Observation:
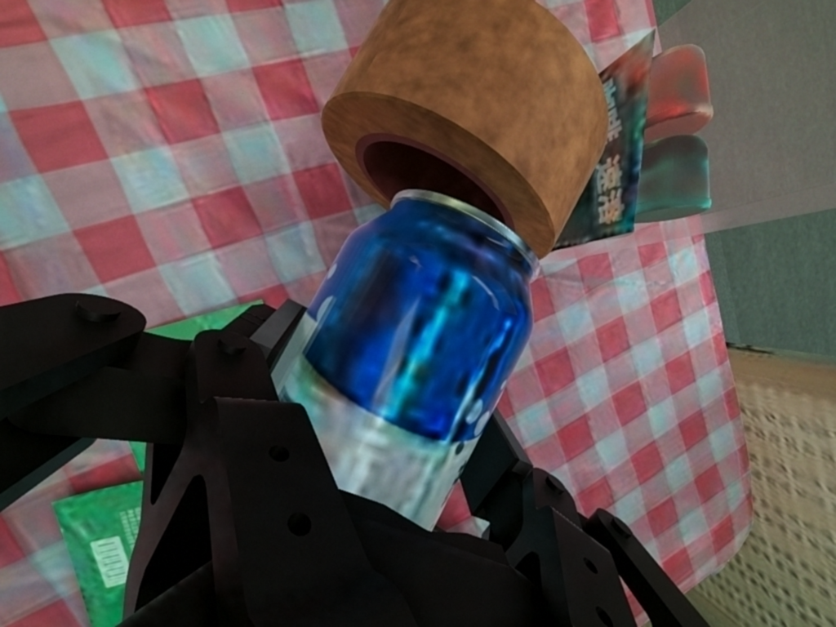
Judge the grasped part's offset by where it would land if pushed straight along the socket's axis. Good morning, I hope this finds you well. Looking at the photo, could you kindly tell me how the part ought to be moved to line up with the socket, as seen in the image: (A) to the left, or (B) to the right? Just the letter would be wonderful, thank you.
A
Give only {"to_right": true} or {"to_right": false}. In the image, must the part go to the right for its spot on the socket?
{"to_right": false}
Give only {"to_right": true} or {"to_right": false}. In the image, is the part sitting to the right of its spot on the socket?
{"to_right": true}
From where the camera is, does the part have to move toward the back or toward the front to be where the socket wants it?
back
